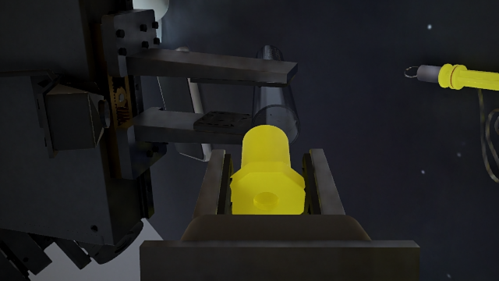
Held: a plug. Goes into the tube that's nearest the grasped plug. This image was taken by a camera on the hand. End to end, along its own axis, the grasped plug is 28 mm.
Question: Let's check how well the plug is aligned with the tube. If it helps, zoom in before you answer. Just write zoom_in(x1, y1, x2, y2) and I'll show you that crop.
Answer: zoom_in(160, 70, 320, 230)
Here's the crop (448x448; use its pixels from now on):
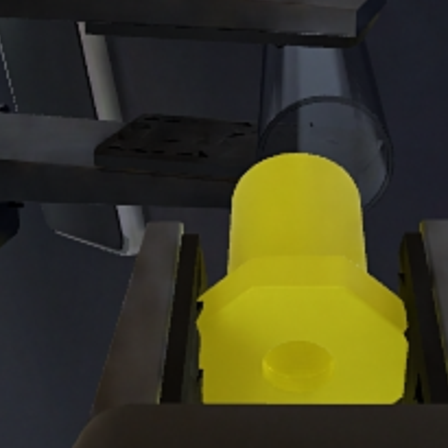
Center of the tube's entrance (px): [325, 162]
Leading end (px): [296, 202]
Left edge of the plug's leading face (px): [232, 205]
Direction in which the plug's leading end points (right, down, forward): [0.02, -0.62, 0.78]
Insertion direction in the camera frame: [0.02, -0.36, 0.93]
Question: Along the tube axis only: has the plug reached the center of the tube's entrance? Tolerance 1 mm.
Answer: No
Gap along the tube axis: 14.7 mm
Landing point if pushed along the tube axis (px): [294, 163]
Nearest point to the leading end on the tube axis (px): [328, 201]
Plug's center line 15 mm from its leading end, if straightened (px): [297, 250]
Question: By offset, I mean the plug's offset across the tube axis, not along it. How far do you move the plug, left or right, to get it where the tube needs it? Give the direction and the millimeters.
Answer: 4.1 mm right
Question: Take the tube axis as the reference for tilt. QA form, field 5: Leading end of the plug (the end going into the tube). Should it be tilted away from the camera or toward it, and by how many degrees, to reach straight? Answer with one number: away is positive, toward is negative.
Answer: 17.4°
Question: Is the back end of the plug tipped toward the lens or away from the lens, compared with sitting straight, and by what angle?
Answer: Away from the lens, 17.4°
